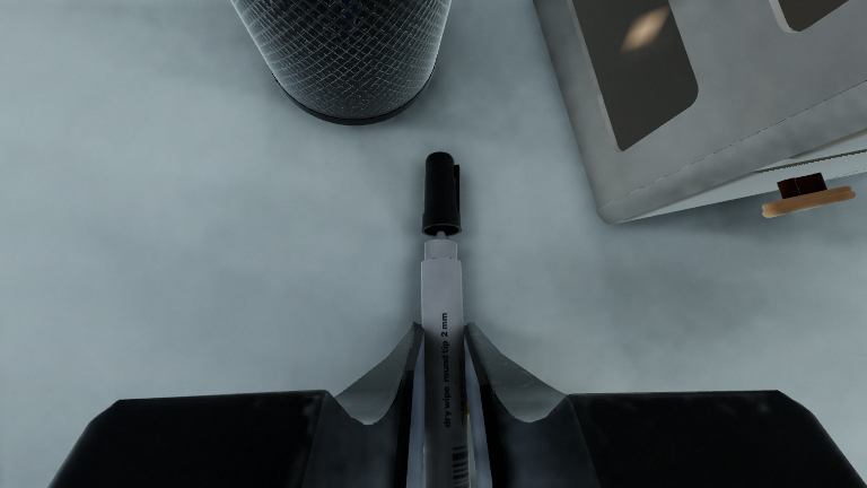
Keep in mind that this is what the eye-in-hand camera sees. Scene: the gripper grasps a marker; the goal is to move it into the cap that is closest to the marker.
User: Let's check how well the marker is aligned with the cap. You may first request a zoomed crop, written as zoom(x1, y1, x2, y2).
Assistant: zoom(350, 180, 510, 340)
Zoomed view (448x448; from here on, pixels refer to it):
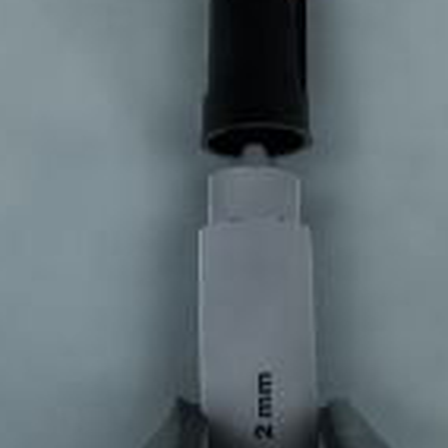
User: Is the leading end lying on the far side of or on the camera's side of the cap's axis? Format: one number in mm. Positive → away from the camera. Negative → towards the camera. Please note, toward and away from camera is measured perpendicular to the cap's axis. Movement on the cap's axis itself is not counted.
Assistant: -2
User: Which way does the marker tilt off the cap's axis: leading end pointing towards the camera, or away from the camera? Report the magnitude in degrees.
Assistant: 0 deg
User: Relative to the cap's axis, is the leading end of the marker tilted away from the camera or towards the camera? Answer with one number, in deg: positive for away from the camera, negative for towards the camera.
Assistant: 0
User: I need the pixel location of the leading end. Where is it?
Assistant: (253, 144)
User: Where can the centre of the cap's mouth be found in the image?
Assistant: (256, 142)
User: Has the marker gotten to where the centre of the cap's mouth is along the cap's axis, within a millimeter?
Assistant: Yes
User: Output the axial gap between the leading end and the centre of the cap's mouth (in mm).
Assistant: 1
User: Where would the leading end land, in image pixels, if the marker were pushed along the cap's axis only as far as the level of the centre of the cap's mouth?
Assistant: (253, 139)
